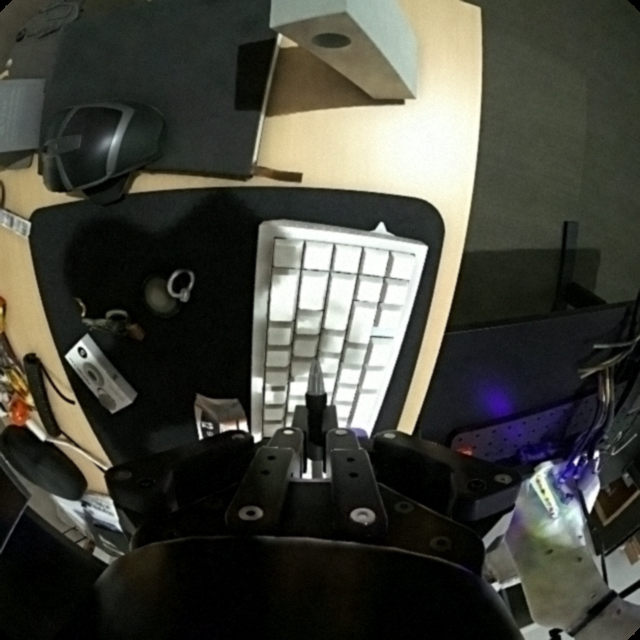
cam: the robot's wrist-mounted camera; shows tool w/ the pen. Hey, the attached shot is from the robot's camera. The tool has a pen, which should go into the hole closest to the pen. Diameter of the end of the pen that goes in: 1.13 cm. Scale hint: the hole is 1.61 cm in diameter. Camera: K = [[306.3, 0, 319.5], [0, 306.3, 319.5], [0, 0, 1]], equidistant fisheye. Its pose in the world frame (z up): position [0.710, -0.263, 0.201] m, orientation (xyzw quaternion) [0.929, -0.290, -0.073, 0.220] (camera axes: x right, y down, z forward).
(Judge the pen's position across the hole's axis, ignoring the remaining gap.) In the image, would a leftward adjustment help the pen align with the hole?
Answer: No
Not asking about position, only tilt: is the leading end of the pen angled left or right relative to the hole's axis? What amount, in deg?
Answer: 2° left
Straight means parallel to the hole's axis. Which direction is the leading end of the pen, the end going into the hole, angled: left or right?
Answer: left
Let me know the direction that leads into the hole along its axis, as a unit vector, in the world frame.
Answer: [0.59, 0.81, 0.00]
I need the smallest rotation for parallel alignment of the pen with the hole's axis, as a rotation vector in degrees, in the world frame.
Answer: [19, -14, -2]
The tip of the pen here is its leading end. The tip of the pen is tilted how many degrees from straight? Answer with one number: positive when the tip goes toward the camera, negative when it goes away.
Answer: -24°
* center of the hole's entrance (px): [331, 41]
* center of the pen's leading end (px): [315, 360]
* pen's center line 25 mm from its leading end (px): [316, 407]
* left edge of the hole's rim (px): [310, 40]
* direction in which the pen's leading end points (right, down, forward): [-0.01, -1.00, -0.05]
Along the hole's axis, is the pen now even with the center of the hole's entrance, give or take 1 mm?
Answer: no
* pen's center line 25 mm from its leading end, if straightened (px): [314, 397]
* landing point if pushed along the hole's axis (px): [324, 40]
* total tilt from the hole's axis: 24°
